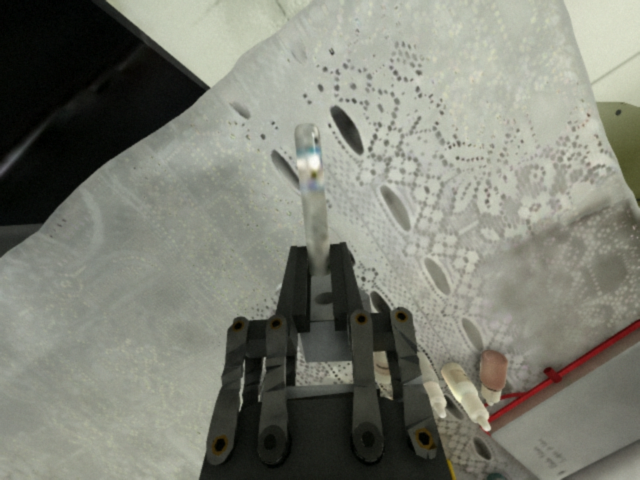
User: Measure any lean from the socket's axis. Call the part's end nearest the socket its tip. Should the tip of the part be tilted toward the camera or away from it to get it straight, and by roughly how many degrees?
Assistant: Toward the camera, 4°

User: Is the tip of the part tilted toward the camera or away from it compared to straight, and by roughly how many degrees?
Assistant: Away from the camera, 4°

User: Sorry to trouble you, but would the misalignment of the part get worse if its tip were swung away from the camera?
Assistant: Yes

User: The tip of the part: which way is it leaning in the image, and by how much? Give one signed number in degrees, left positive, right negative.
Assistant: 4°

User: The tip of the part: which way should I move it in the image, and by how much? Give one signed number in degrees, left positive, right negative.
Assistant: -4°
